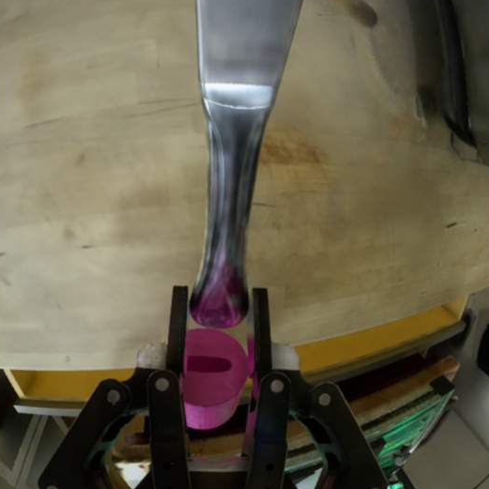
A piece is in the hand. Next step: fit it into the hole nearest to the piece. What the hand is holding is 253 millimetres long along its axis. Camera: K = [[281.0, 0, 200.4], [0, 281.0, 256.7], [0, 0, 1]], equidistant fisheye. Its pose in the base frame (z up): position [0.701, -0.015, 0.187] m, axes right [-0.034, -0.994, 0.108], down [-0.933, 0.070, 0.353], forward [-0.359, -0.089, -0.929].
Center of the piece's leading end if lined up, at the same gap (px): [204, 345]
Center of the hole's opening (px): [203, 364]
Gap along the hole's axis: 21.4 mm
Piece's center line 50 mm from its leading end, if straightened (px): [222, 255]
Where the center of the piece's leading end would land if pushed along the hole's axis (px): [214, 345]
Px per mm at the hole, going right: 1.7

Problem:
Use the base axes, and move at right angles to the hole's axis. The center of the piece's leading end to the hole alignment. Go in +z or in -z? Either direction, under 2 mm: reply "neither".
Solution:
+z

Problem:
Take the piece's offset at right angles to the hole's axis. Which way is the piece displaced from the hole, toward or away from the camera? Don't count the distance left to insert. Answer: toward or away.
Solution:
away

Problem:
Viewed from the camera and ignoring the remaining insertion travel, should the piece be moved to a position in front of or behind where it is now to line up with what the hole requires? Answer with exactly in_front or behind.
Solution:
in_front

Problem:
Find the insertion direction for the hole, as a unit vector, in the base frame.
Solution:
[-0.94, 0.00, -0.35]
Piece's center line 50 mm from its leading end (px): [222, 279]
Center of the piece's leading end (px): [216, 325]

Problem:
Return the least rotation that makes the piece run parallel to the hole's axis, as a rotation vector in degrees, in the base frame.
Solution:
[1, 14, -2]

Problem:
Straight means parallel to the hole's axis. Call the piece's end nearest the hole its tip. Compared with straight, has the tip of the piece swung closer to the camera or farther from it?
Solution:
farther

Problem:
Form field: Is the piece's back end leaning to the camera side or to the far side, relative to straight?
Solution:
The back end leans 14.5° to the camera side.
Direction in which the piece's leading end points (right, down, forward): [0.01, 0.56, 0.83]
